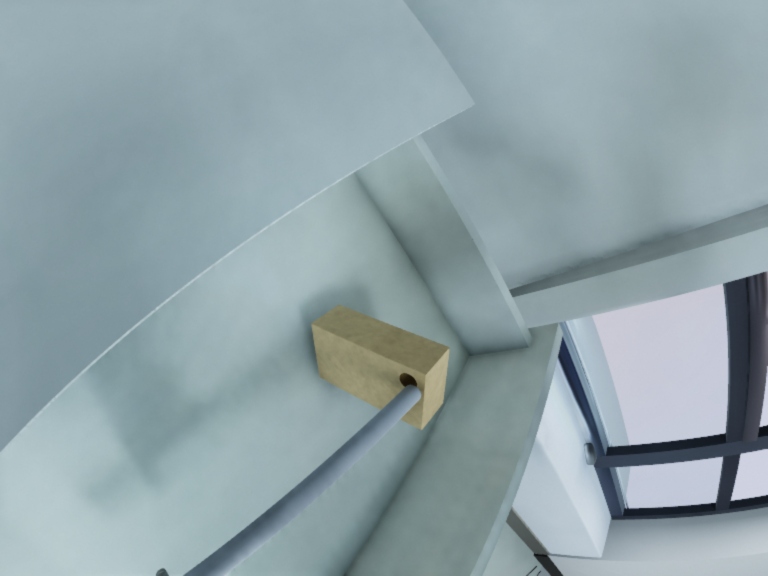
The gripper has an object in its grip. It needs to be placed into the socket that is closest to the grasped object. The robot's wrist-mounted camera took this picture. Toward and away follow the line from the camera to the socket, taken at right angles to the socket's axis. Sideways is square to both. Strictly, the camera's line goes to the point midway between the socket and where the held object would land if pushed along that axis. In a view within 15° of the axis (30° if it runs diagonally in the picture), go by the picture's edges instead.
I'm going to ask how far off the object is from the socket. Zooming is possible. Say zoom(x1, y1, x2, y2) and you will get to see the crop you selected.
zoom(350, 330, 450, 430)
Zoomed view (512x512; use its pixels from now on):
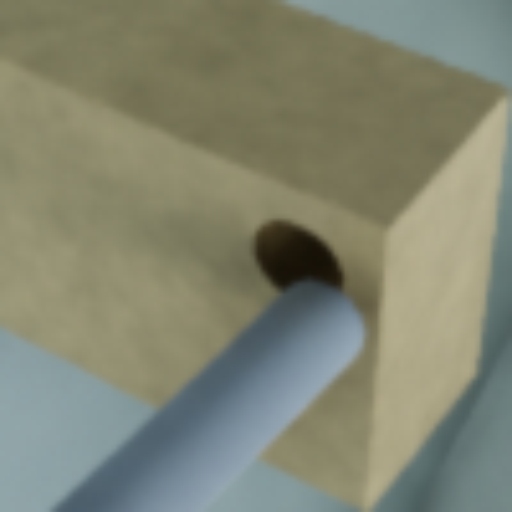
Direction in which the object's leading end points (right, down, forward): [0.63, -0.42, 0.65]
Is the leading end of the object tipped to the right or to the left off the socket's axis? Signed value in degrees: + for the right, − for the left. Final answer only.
3
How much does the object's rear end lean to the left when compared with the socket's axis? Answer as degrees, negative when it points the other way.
3
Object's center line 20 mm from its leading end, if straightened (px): [235, 419]
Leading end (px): [332, 311]
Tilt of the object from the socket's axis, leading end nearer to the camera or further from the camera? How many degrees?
4 degrees nearer
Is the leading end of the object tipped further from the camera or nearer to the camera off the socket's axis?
Nearer
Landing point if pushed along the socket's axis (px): [339, 302]
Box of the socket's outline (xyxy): [253, 220, 343, 306]
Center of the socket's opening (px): [298, 264]
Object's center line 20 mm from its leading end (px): [224, 417]
